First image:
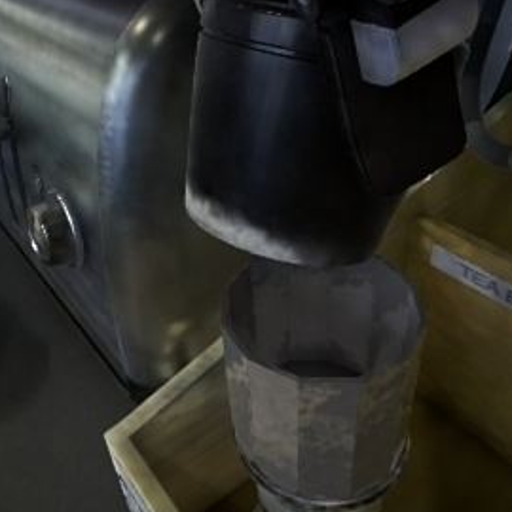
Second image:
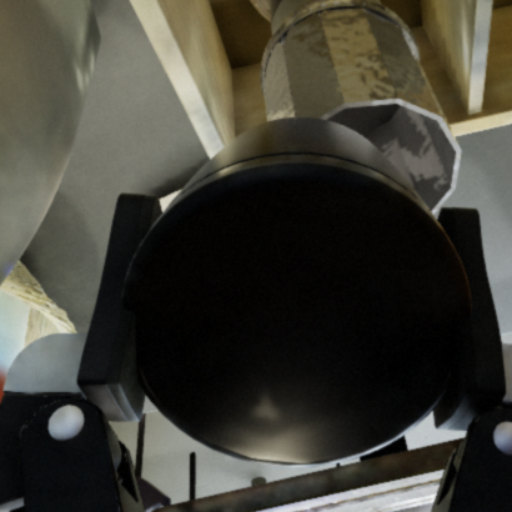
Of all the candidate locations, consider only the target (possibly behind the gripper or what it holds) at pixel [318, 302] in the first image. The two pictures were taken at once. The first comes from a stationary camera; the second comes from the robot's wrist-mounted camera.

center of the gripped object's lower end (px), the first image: (278, 223)
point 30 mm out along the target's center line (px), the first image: (320, 203)
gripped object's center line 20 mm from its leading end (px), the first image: (299, 150)
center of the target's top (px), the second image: (368, 179)
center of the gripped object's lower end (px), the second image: (301, 218)
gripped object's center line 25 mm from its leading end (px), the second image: (301, 263)
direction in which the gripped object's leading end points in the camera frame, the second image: [-0.06, -0.37, 0.93]
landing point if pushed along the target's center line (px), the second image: (296, 184)
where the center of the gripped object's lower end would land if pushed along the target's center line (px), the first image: (280, 260)
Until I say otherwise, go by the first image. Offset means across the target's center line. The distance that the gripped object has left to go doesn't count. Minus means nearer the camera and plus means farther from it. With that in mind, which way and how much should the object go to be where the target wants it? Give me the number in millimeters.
-16.3 mm
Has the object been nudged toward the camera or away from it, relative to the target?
Away from it
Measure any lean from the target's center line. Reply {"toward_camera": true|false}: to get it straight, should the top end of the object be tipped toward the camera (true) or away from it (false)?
{"toward_camera": true}
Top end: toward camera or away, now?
away
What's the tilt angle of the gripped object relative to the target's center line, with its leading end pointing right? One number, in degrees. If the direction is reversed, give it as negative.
-16
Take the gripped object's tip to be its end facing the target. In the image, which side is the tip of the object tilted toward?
Left
